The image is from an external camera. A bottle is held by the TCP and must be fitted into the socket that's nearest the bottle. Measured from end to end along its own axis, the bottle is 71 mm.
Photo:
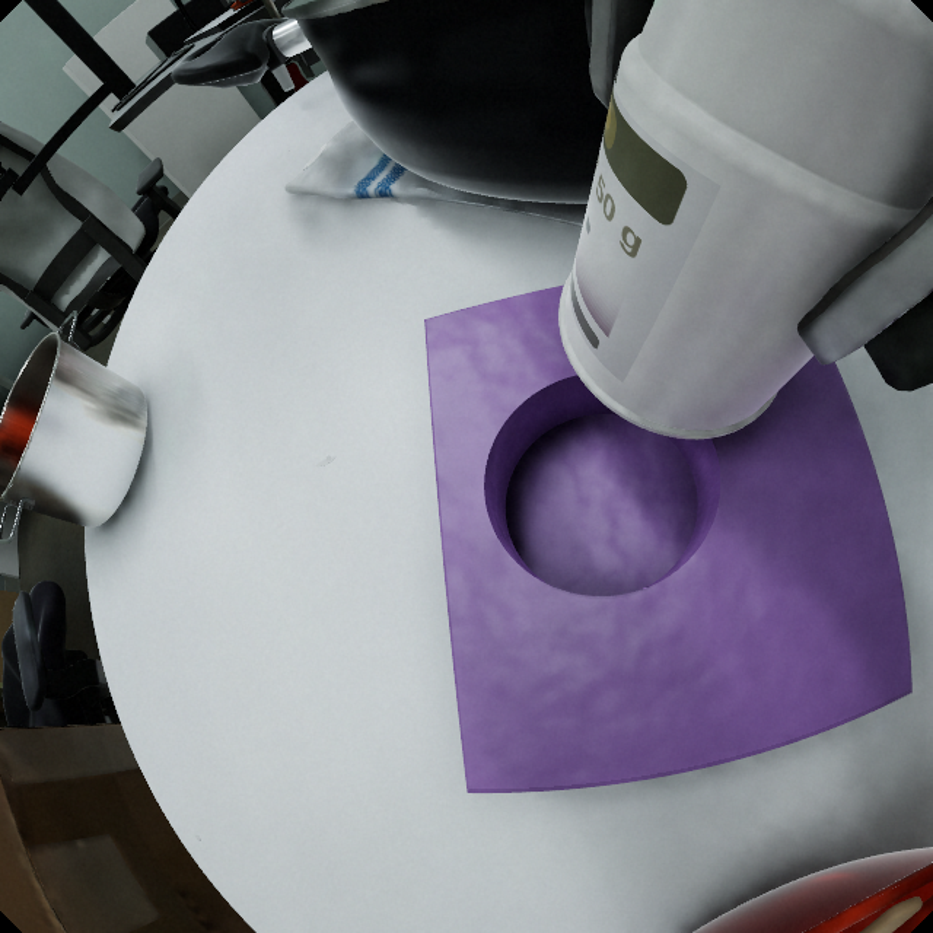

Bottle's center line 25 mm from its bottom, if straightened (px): [694, 233]
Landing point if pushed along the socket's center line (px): [669, 362]
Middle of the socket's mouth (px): [602, 476]
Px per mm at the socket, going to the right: 5.0

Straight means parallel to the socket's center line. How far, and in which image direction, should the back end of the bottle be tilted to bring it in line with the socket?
10° to the left

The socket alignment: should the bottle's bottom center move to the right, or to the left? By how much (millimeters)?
Left, 9.5 mm

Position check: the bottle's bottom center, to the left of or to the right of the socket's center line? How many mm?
Right, 9.5 mm
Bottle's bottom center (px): [677, 327]
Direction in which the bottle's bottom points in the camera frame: [0.13, 0.20, 0.97]

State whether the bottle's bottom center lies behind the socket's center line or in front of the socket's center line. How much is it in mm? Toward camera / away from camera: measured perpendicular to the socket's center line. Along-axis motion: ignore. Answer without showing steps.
Behind, 28.5 mm

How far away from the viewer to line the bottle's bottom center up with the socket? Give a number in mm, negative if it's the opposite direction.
-28.5

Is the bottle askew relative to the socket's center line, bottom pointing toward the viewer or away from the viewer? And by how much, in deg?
Away, 4°
